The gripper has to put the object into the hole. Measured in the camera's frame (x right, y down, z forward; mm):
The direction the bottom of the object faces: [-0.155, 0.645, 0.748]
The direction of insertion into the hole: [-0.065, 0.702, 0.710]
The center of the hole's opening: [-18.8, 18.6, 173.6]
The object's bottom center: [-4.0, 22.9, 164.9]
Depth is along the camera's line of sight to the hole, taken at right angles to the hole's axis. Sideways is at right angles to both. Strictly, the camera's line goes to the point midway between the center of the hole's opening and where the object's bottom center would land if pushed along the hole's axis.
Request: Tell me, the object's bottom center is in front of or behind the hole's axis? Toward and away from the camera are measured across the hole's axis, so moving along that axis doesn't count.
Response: in front
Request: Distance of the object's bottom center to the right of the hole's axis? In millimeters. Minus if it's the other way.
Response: 14.4
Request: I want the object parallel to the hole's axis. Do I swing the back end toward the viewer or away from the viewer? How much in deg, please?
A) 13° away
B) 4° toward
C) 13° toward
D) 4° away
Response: D
